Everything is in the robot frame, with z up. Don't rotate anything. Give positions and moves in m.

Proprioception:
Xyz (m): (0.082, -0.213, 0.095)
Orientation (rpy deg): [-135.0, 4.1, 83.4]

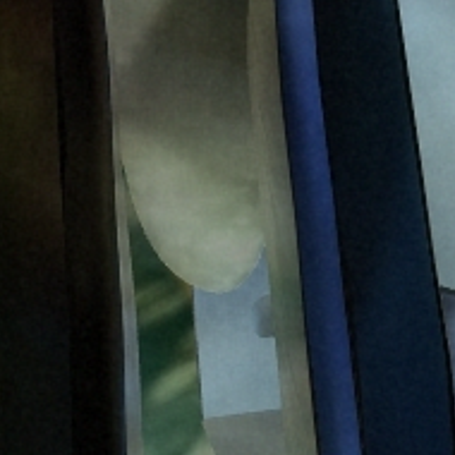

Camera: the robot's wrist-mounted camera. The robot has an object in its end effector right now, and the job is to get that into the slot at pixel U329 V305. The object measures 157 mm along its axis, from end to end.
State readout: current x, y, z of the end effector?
(0.082, -0.213, 0.095)

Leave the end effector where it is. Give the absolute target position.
(0.082, -0.213, 0.095)
